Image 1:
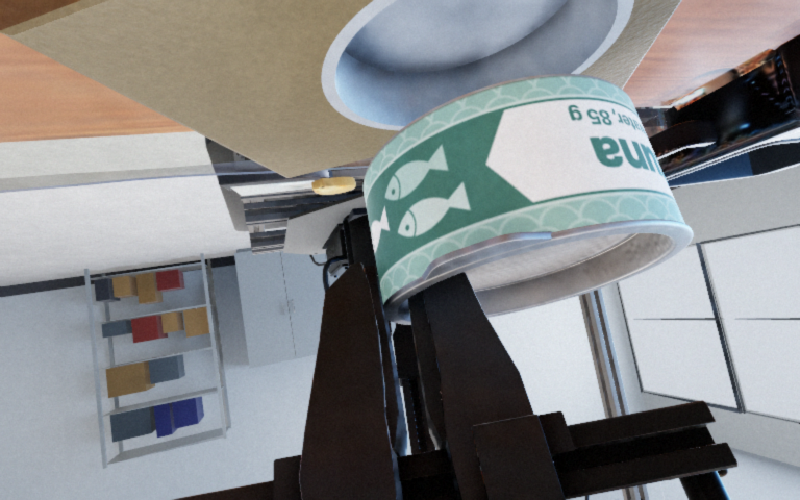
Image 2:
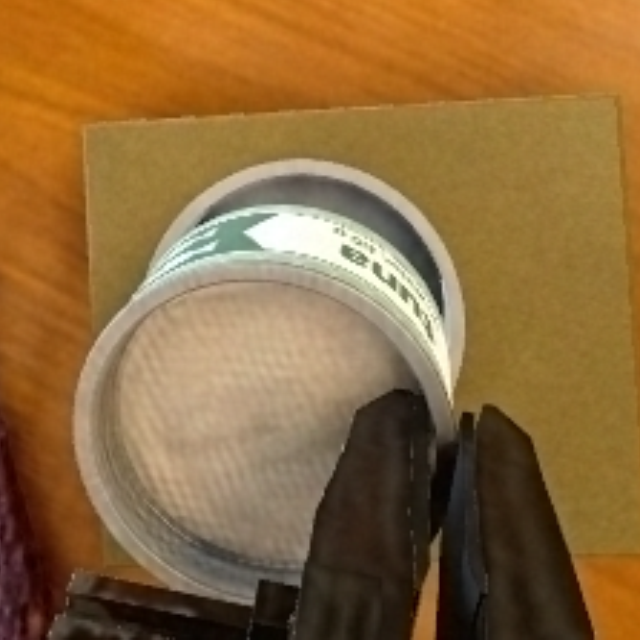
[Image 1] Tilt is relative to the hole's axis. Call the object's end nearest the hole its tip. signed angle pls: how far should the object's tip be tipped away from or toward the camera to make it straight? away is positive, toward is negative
-12.4°
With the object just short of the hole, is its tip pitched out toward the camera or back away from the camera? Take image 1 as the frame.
Back away from the camera
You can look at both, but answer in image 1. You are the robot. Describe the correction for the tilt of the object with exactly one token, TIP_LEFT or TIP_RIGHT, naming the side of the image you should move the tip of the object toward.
TIP_RIGHT
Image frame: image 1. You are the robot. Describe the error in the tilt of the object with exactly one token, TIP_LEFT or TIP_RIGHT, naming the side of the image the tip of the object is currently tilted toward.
TIP_LEFT
